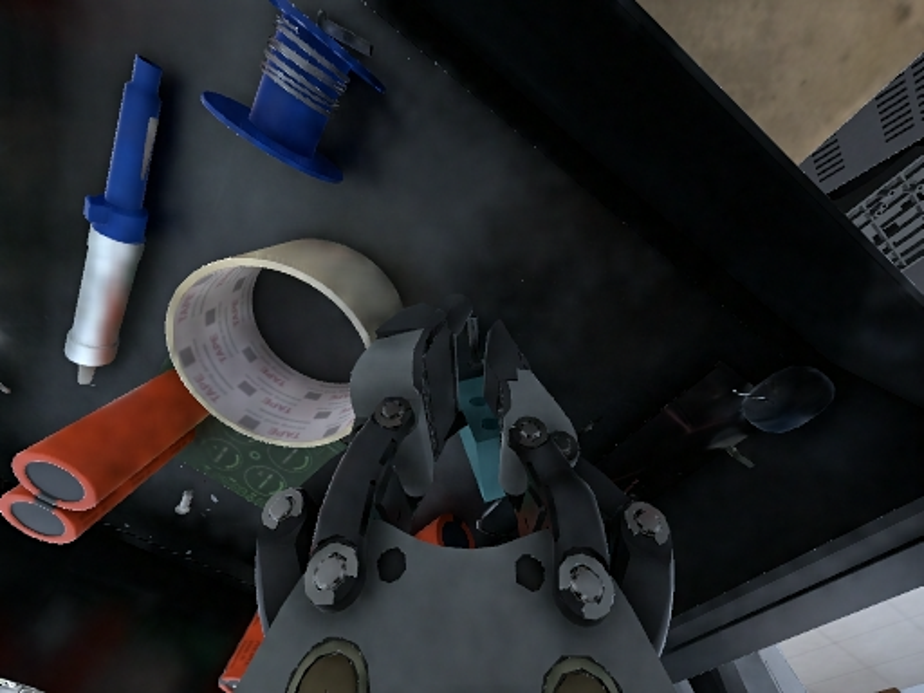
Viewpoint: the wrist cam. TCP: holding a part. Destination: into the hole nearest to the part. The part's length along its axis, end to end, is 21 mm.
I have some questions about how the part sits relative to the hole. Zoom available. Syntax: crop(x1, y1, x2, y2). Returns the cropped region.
crop(410, 250, 600, 440)
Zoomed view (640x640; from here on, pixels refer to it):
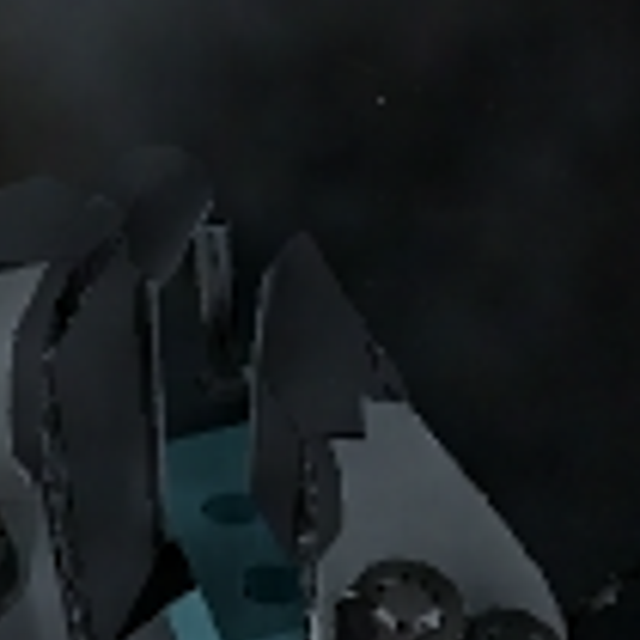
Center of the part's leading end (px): [228, 389]
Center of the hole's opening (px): [271, 584]
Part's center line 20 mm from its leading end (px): [211, 230]
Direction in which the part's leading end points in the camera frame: [0.11, 0.93, 0.34]
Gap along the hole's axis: 29 mm
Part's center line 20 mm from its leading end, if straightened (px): [208, 235]
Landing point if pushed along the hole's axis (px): [254, 583]

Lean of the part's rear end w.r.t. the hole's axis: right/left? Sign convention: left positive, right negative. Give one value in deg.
-1

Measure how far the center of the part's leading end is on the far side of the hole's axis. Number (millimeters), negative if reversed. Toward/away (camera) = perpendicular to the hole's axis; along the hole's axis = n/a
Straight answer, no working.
1

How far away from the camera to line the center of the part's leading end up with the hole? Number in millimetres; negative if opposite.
-1
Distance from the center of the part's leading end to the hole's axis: 2 mm
